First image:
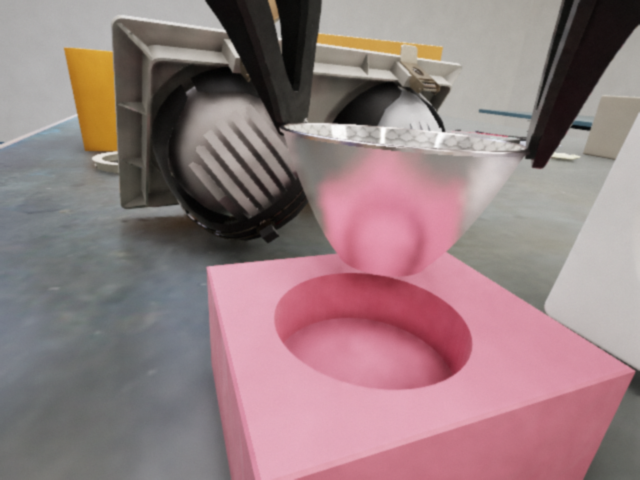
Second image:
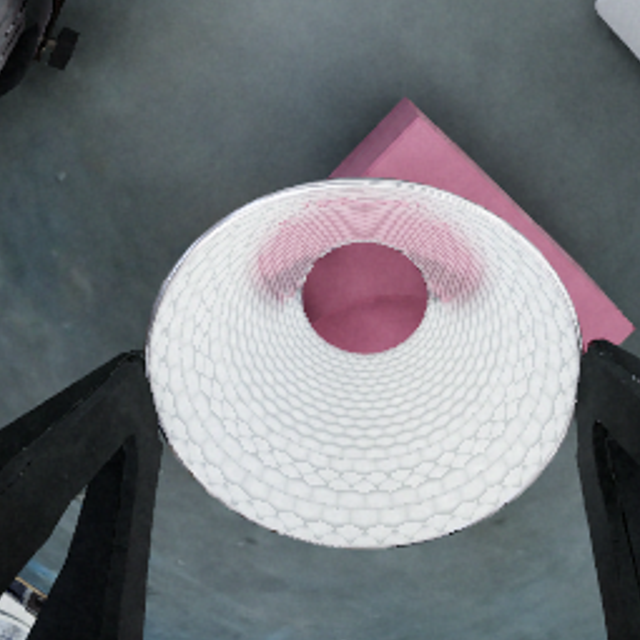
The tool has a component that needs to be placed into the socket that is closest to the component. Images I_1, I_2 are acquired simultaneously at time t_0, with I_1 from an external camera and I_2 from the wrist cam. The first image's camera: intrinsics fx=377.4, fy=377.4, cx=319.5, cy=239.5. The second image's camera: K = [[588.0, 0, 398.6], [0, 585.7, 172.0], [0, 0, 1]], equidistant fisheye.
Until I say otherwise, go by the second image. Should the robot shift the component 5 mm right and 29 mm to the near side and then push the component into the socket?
No. That move goes the wrong way. Tilt the component's tail end 2.0° to the far side, pivoting on its leading end. Shift the component 5 mm right and 29 mm to the far side. Then slide it straight in.
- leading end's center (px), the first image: (381, 257)
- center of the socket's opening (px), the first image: (370, 317)
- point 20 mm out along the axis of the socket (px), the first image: (380, 252)
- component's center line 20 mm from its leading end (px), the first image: (389, 201)
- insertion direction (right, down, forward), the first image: [-0.07, 0.92, 0.38]
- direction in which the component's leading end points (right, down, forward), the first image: [-0.07, 0.94, 0.35]
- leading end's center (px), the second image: (364, 299)
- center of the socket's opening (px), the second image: (391, 389)
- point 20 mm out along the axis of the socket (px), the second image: (395, 438)
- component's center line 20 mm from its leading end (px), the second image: (364, 341)
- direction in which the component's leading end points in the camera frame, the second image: [-0.05, -0.20, 0.98]
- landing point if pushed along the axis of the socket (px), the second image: (364, 288)
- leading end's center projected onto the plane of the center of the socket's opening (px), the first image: (379, 272)
